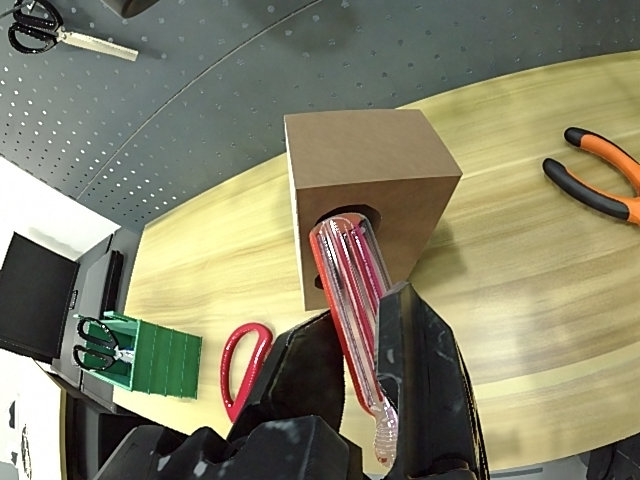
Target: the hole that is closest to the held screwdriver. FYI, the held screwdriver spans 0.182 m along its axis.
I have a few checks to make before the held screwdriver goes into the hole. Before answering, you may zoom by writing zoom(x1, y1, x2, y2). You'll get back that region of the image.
zoom(200, 150, 460, 410)
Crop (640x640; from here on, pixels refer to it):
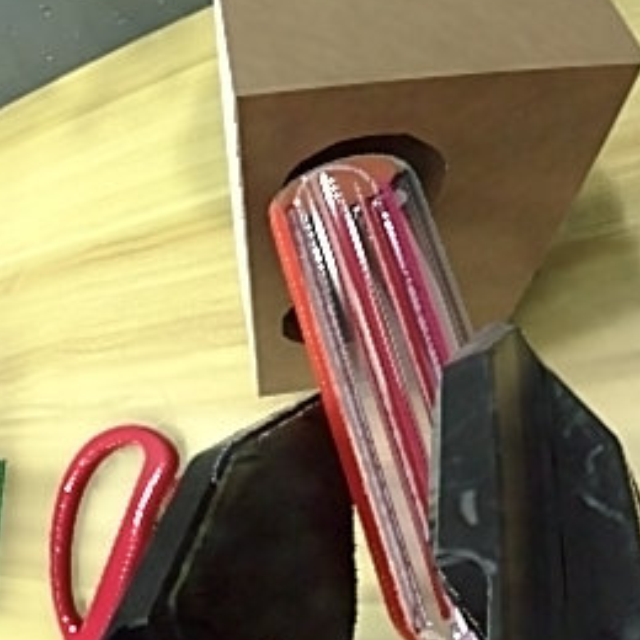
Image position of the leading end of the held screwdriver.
[337, 182]
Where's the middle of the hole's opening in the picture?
[364, 189]
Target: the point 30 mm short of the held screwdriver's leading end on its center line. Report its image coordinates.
[402, 380]
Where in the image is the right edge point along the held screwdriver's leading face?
[405, 159]
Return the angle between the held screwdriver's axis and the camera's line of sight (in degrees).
69°
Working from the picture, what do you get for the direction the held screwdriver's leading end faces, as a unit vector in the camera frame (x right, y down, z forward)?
[-0.28, -0.90, 0.33]
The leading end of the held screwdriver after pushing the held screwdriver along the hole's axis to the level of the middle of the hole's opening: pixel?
[334, 169]
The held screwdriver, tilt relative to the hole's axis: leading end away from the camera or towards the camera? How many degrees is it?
towards, 14°
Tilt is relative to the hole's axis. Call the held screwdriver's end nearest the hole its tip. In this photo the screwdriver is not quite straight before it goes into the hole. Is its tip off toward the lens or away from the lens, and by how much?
Toward the lens, 14°
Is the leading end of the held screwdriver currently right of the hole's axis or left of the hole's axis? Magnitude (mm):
left, 4 mm
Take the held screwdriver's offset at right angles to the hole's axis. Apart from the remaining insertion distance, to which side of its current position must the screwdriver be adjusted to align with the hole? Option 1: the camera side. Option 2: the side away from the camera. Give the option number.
2
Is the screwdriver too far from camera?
No
